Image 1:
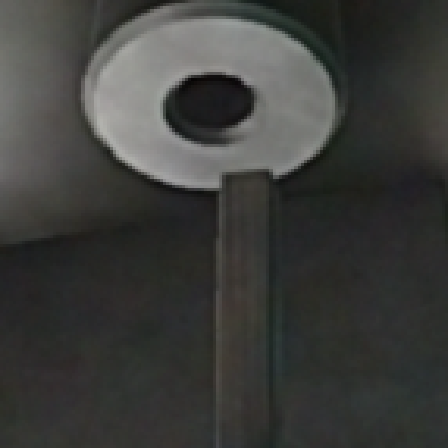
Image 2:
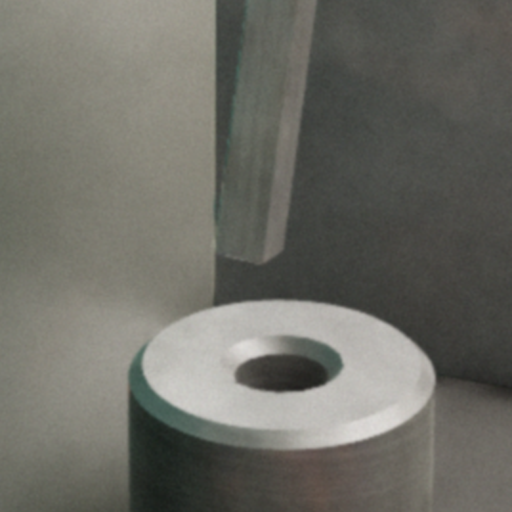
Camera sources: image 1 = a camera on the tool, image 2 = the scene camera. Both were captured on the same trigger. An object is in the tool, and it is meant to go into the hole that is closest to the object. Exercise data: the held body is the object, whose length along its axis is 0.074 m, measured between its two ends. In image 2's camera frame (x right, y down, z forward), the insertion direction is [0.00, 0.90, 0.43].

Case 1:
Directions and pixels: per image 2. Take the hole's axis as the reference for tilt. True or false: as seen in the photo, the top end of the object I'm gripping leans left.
False
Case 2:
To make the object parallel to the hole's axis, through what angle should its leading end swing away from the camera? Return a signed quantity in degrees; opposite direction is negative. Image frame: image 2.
9
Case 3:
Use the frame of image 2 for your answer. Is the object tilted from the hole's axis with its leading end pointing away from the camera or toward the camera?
toward
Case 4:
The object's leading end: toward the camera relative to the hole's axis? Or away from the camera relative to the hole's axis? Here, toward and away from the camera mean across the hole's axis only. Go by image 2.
away
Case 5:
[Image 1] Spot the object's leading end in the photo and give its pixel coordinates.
(250, 181)
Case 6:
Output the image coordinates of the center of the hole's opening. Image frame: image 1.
(214, 110)
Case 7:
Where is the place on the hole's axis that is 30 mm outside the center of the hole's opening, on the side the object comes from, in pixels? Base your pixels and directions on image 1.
(210, 254)
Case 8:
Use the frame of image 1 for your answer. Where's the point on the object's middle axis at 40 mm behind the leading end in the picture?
(251, 430)
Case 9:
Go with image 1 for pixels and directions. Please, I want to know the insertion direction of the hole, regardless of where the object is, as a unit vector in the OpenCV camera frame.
[-0.07, -0.84, 0.54]
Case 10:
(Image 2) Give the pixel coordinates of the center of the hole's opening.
(281, 363)
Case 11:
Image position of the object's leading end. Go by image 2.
(248, 253)
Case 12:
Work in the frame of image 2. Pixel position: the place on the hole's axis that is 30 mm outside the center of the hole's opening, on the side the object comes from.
(283, 173)
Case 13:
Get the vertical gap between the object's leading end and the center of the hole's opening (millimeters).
15.7 mm
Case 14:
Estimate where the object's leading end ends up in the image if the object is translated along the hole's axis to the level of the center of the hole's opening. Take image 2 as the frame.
(247, 352)
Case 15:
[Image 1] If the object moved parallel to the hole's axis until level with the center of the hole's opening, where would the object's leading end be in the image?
(250, 109)
